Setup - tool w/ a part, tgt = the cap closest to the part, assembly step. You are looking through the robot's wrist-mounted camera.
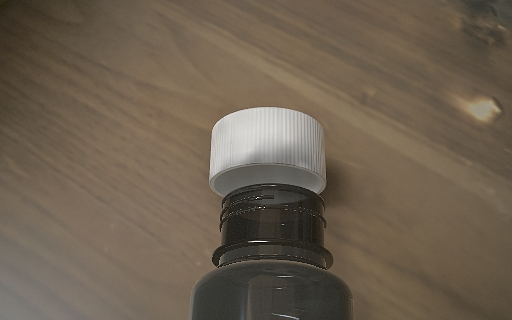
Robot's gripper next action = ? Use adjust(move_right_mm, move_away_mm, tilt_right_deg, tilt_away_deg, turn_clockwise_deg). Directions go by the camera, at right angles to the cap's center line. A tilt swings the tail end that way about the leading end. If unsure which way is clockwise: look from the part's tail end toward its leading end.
adjust(-1.8, -1.6, 1, 4, 0)
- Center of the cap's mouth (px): (267, 185)
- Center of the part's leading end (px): (273, 204)
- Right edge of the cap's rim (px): (321, 185)
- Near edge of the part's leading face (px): (273, 181)
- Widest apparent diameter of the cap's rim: 107 px
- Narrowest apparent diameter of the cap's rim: 39 px
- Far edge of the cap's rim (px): (267, 204)
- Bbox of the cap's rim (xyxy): [214, 164, 321, 203]
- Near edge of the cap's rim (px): (267, 164)
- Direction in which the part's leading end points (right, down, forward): [0.03, -0.88, 0.47]
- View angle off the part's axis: 66.4 degrees
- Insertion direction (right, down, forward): [0.01, -0.91, 0.41]
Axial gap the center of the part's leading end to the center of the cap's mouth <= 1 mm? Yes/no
No
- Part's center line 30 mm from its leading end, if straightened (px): (273, 301)
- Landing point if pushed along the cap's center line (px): (273, 187)
